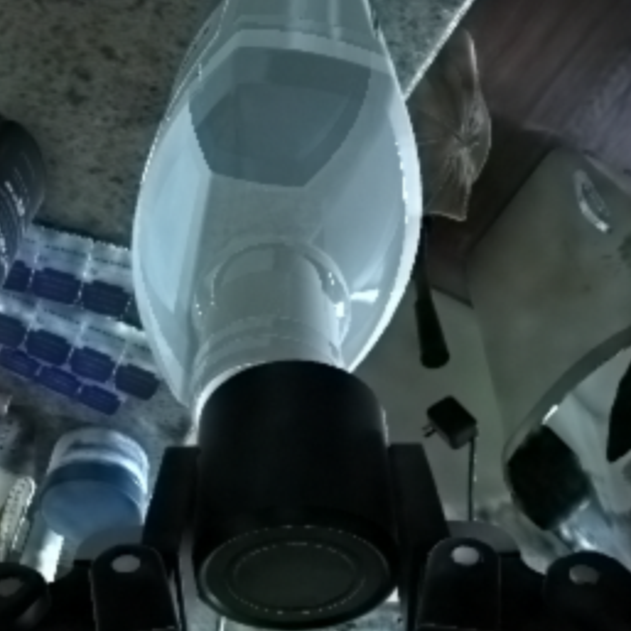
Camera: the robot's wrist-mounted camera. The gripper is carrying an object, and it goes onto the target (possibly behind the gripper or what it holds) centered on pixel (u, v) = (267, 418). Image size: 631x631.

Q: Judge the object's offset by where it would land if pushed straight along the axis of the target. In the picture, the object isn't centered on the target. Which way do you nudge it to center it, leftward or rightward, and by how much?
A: Leftward, 5 mm
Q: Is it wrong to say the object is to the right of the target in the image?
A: No
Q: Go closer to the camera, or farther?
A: Closer.
